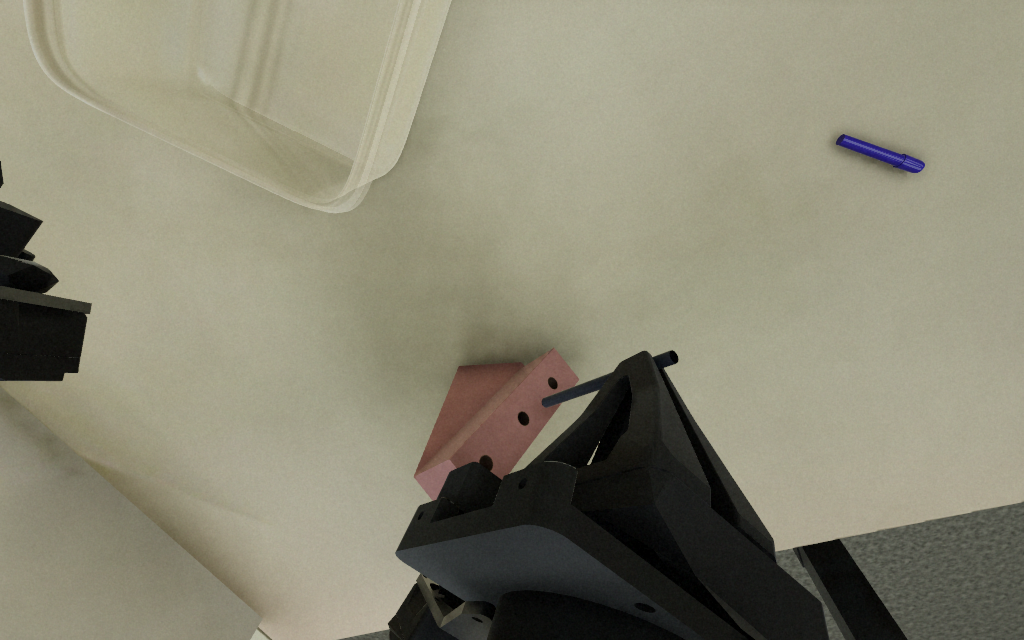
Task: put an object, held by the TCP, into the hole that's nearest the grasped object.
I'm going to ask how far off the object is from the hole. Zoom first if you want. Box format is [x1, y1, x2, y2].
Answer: [480, 350, 600, 470]
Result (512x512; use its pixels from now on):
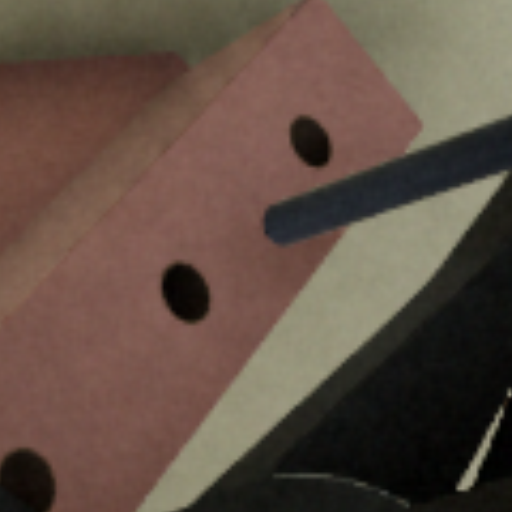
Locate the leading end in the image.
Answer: (278, 225)
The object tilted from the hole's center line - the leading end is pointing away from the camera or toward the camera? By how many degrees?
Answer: Away, 6°
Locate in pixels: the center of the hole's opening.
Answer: (185, 292)
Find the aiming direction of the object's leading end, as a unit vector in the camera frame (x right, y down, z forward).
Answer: [-0.55, 0.37, 0.75]
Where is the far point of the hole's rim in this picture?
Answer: (204, 282)
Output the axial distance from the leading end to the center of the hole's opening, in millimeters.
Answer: 25 mm
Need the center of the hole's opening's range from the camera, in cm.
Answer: 24.8 cm
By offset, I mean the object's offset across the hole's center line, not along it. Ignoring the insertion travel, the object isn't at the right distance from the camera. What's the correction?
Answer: Move it farther from the camera.
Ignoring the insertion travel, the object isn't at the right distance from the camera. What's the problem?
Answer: It's too close to the camera.
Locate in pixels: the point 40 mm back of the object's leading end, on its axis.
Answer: (501, 145)
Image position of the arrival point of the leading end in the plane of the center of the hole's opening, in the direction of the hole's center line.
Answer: (160, 286)
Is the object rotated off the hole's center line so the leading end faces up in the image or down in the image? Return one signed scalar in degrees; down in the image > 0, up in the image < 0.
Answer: -5
